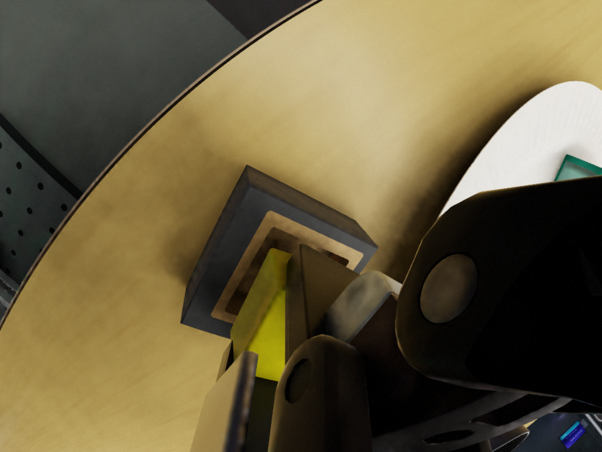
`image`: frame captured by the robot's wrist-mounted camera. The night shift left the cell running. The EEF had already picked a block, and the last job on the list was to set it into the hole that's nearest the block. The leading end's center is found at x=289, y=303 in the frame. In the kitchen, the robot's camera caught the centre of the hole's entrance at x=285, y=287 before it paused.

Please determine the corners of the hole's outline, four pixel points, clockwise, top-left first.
x=272, y=225, x=350, y=260, x=296, y=333, x=223, y=311
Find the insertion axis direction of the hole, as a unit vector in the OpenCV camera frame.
[-0.21, -0.43, 0.88]
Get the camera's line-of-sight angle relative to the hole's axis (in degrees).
38°
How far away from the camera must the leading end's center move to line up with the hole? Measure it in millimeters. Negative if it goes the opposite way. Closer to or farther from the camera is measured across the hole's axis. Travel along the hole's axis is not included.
-2.0
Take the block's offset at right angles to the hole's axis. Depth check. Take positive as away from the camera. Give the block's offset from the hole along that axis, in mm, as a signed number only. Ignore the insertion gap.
+2.0
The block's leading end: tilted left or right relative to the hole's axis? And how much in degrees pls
0°
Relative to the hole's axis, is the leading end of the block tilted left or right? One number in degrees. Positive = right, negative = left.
0
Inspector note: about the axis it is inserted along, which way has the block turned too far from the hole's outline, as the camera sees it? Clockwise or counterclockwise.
counterclockwise
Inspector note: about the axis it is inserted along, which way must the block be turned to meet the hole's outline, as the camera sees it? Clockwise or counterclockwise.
clockwise
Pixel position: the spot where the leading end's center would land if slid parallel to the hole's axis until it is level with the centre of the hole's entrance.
x=286, y=292
